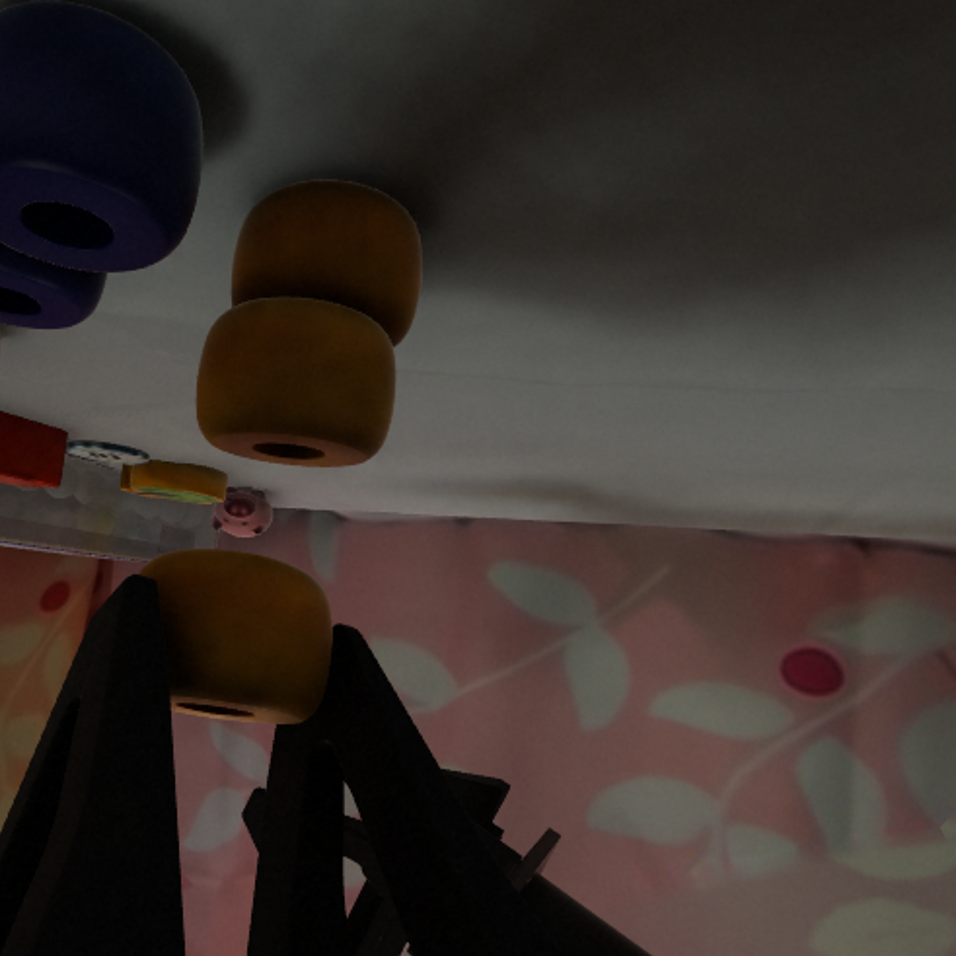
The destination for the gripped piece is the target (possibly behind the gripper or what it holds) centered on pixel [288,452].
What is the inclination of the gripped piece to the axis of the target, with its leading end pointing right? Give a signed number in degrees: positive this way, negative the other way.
1

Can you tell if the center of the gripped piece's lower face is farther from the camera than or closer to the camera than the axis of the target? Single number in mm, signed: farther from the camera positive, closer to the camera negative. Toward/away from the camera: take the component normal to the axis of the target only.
-0.4

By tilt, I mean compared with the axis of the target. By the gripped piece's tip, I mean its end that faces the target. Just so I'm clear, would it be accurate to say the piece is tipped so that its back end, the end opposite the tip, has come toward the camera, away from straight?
Yes

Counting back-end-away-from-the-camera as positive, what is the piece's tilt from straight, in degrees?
-16 degrees

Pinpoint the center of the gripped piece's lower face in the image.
(235, 575)

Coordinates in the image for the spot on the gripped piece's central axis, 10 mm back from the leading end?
(224, 646)

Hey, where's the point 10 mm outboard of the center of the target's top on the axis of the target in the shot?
(280, 520)

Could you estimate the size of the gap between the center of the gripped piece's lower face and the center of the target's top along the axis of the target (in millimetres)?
18.6

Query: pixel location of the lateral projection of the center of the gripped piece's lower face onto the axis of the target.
(274, 580)

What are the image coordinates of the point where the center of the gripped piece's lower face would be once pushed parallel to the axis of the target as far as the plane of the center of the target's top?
(250, 447)

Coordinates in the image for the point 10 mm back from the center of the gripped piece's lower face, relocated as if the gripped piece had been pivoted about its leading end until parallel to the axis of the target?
(226, 647)
